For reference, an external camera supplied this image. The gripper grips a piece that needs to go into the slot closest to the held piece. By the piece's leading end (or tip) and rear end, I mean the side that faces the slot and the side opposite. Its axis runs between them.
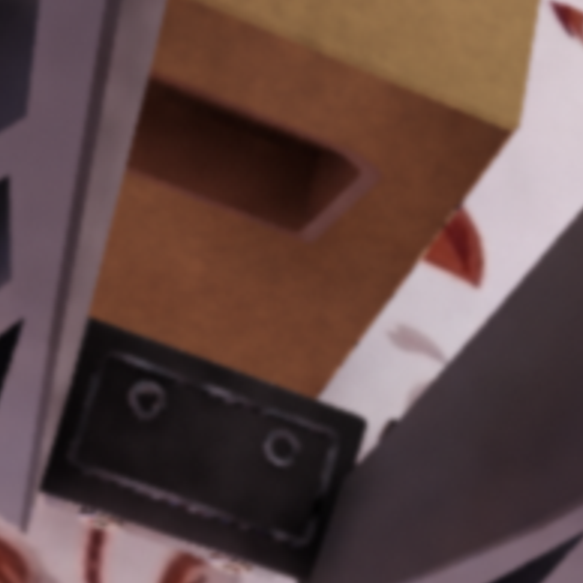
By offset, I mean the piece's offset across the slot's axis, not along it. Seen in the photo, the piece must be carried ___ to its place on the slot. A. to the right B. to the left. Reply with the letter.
B

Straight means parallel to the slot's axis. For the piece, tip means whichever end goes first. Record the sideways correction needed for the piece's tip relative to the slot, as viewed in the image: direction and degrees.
Left, 2°

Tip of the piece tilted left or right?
Right

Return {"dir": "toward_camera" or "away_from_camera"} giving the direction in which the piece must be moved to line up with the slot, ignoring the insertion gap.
{"dir": "toward_camera"}

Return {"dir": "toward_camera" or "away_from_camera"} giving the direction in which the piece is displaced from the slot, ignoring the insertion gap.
{"dir": "away_from_camera"}

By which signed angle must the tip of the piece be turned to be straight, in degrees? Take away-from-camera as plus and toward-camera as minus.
+15°
